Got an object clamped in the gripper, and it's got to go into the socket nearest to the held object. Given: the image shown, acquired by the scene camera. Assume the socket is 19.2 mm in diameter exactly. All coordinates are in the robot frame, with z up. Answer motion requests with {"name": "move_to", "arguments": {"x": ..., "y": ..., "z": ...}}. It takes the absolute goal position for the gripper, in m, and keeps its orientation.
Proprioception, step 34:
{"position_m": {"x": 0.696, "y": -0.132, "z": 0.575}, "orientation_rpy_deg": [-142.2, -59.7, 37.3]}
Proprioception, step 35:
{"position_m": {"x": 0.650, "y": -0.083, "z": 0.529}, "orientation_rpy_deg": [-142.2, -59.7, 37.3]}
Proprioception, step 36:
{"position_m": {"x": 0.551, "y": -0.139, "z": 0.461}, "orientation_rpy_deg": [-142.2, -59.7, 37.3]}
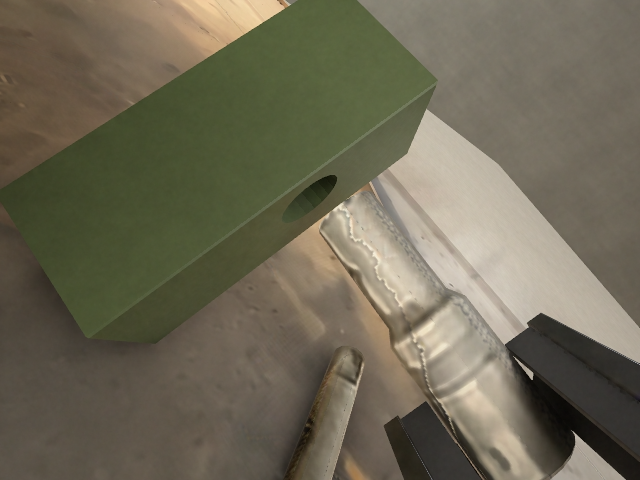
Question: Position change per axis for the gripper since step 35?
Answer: {"x": -0.099, "y": -0.056, "z": -0.068}
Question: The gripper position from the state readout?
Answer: {"x": 0.551, "y": -0.139, "z": 0.461}
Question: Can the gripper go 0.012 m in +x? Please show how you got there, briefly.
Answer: Now at {"x": 0.551, "y": -0.139, "z": 0.461}
Move by {"x": 0.012, "y": 0.000, "z": 0.000}
x: 0.551 + 0.012 = 0.563
y: -0.139 + 0.000 = -0.139
z: 0.461 + 0.000 = 0.461
Final answer: {"name": "move_to", "arguments": {"x": 0.563, "y": -0.139, "z": 0.461}}
